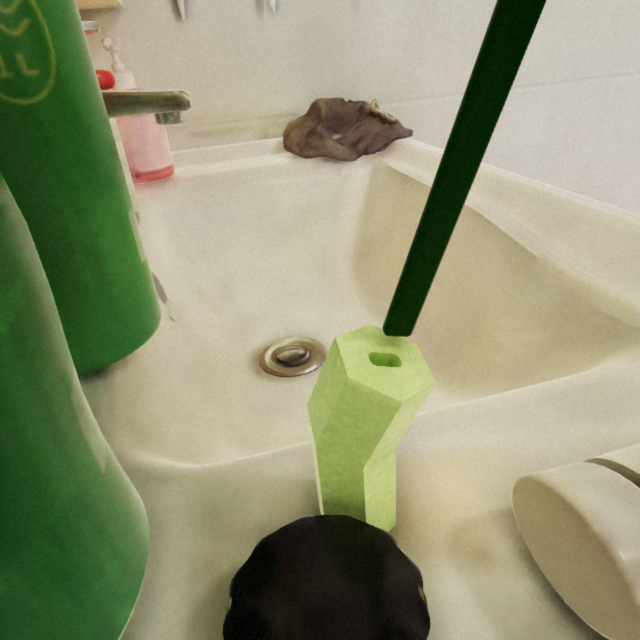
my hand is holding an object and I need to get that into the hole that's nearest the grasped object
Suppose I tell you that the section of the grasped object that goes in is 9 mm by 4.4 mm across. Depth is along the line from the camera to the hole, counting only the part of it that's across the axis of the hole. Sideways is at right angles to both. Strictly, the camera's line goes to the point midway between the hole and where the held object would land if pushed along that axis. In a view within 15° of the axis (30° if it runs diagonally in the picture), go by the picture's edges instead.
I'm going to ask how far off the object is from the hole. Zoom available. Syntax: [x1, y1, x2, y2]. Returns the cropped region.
[300, 220, 460, 380]
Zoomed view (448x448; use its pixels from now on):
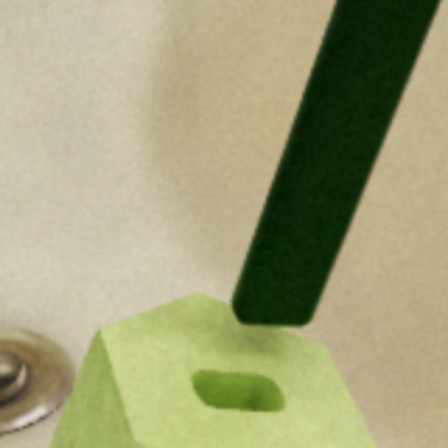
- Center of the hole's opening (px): (238, 391)
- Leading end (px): (268, 319)
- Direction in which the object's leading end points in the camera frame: [-0.20, 0.79, 0.58]
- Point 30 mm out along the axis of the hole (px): (362, 151)
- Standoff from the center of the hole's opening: 3 mm
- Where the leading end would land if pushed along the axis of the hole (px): (256, 341)

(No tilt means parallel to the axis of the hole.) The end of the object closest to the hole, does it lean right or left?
It leans right.

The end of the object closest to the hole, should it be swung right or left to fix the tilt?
It should be swung left.

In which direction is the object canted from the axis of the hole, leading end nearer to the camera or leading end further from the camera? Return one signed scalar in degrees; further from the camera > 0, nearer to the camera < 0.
0.0

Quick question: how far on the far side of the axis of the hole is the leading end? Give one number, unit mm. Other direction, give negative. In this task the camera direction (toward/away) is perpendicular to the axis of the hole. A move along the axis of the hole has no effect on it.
9

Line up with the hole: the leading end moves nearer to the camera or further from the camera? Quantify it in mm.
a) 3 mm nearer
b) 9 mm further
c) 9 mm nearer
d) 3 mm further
c

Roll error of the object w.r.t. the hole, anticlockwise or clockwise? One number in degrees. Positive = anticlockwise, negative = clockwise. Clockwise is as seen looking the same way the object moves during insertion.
-2.2
